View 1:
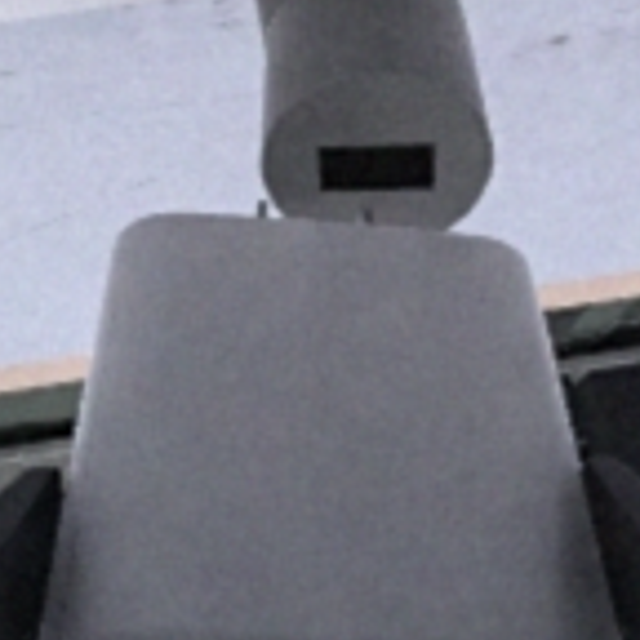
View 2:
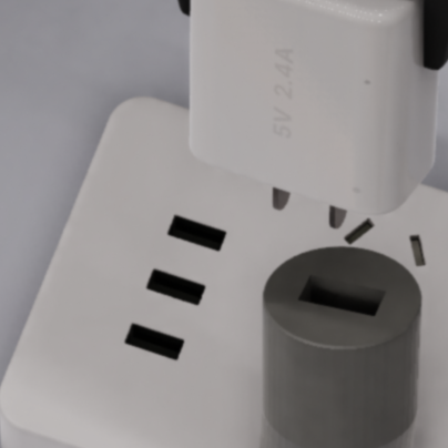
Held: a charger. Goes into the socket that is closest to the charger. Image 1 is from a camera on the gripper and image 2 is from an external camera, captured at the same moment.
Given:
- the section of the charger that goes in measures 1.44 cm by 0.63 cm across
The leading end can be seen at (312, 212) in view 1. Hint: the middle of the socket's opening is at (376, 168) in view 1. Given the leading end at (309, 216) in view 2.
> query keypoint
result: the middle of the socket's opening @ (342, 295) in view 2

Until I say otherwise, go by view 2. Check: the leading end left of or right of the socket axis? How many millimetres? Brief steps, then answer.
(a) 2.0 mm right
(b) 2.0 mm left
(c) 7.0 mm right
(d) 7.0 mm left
Leading end at (309, 216), socket at (342, 295)
Gap along the axis ≈ 14.7 mm
Pushed straight in, it lands at (308, 271)
Its miss has a component of 33.7 px left
Scale that way ≈ 4.79 px/mm
Offset = 33.7 / 4.79 = 7.0 mm
Final answer: d
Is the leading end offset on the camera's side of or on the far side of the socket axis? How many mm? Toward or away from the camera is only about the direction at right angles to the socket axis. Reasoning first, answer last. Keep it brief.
View 2: leading end at (309, 216), socket at (342, 295)
View 1: leading end at (312, 212), socket at (376, 168)
Let g be the gap along the axis, d the offset away from view 2's camera, and s the offset to the right in view 2
s ≈ -7.0 mm
In view 2 it looks 16.3 mm out along the axis: 0.77 g + 0.64 d = 16.3
In view 1 it looks 5.0 mm out along the axis: 0.65 g - 0.74 d - 0.18 s = 5.0
Solving: g = 14.7 mm, d = 7.8 mm
Final answer: Far side, 7.8 mm
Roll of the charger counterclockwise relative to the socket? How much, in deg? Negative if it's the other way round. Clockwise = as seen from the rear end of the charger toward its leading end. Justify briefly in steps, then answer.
Across its leading end, its midline runs from (278, 206) to (340, 226)
Matched to the socket, that would run from (276, 209) to (342, 223)
So it's rolled about 9° clockwise
Final answer: -9
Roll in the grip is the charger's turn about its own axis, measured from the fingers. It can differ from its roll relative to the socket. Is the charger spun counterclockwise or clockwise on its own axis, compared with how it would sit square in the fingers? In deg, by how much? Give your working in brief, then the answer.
Across its leading end, its midline runs from (278, 206) to (340, 226)
Square in the fingers, that would run from (276, 208) to (342, 223)
So it's rolled about 8° clockwise
Final answer: Clockwise, 8 degrees
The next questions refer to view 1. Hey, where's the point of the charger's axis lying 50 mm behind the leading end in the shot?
(321, 574)
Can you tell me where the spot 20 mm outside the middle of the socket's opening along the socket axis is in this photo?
(384, 269)
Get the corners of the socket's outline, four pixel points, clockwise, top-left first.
(316, 146), (436, 143), (434, 189), (318, 192)
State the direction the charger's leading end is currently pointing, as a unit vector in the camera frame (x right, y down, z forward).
[0.01, -0.61, 0.79]
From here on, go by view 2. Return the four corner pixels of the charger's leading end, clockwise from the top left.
(284, 199), (346, 219), (335, 233), (273, 213)
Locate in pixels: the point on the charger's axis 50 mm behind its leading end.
(315, 21)
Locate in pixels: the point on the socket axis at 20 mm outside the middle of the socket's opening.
(343, 220)
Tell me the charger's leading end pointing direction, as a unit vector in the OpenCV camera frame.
[-0.02, 0.78, 0.62]
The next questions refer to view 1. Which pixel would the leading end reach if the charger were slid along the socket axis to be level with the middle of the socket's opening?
(311, 140)
